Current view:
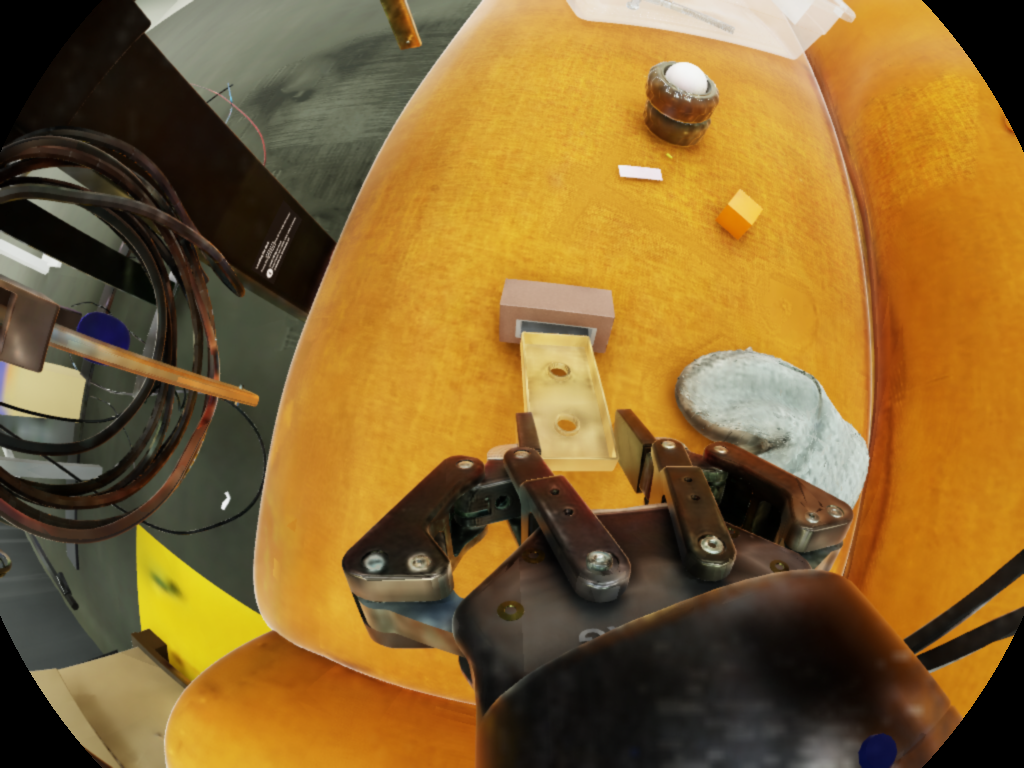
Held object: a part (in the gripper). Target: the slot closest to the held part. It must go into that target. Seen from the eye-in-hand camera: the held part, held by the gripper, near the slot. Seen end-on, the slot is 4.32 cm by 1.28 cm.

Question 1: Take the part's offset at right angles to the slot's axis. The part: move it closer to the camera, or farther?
Farther
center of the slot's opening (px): (555, 332)
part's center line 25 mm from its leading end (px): (559, 368)

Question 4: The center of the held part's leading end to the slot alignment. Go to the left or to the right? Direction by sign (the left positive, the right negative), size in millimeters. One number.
0

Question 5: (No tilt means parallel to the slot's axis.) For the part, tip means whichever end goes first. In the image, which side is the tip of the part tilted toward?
Left

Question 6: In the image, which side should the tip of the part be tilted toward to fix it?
Right

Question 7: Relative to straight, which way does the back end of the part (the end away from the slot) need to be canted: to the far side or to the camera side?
Far side
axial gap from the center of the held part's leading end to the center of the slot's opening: 8 mm
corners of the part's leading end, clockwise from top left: (521, 331), (589, 335), (585, 348), (520, 344)
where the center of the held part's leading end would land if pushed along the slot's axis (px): (555, 330)

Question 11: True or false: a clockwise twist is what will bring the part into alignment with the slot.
False

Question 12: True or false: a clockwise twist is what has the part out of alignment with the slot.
True
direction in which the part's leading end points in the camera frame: [-0.02, -0.70, 0.71]
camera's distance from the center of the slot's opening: 23.5 cm

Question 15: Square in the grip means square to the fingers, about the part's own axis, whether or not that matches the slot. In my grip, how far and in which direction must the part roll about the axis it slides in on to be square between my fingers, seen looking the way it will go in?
4° counterclockwise

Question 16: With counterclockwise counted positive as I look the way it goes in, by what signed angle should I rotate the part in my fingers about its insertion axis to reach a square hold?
4°
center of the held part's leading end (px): (554, 339)
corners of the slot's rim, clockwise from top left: (520, 320), (592, 328), (589, 344), (519, 336)
